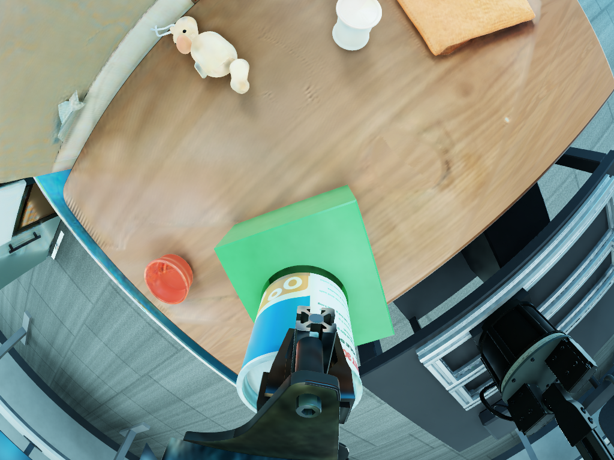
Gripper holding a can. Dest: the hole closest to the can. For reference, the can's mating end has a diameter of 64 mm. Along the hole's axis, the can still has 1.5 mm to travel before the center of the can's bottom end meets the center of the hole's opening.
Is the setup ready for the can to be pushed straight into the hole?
No. Shift the can 4.2 mm towards the camera. Then push it straight in.
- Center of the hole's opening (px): (304, 304)
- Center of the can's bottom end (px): (304, 309)
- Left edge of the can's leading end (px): (260, 306)
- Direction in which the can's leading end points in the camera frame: [0.02, -0.33, 0.94]
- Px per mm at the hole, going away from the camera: 1.1
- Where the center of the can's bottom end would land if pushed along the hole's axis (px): (304, 308)
